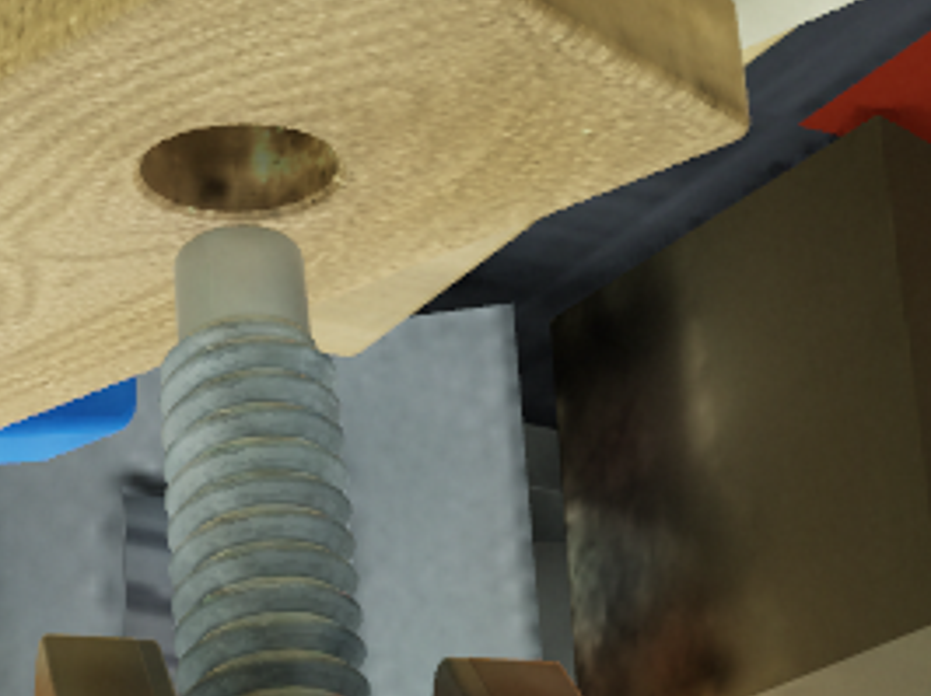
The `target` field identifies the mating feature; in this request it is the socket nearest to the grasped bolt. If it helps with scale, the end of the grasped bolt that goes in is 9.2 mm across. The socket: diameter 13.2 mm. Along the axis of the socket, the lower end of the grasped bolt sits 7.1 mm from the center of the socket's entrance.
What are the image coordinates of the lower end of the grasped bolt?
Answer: (237, 256)

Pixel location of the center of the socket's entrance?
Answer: (239, 174)

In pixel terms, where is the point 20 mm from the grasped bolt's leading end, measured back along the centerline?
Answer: (259, 523)

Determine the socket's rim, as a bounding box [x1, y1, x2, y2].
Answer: [139, 127, 339, 218]

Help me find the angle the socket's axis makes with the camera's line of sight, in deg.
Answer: 62

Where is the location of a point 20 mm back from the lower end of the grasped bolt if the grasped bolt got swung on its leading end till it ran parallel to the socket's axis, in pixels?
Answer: (245, 543)

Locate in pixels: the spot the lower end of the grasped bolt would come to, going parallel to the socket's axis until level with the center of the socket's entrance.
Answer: (234, 161)

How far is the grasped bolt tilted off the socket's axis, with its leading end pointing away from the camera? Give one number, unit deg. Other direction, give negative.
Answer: 8

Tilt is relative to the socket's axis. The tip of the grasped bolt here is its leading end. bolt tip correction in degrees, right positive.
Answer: 2

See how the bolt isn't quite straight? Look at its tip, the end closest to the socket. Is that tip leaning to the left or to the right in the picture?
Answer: Left

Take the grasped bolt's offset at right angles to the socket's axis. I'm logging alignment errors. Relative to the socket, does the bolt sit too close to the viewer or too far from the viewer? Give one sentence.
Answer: It sits too close to the viewer.

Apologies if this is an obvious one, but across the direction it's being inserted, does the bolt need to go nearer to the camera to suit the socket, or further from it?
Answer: further
